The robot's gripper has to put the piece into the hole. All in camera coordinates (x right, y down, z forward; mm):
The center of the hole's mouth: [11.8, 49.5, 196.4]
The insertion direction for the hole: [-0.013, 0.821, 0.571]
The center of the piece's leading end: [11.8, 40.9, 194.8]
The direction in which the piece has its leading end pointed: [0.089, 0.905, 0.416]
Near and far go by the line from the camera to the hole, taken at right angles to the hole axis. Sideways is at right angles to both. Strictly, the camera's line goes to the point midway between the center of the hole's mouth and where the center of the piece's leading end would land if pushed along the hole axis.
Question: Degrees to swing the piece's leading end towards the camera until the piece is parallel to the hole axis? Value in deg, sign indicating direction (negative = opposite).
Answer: -9
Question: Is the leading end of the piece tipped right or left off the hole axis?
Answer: Right
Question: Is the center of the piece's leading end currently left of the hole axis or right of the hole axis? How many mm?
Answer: 0.5 mm left
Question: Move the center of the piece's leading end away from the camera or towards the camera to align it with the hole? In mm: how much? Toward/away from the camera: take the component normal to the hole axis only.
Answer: 3.5 mm towards
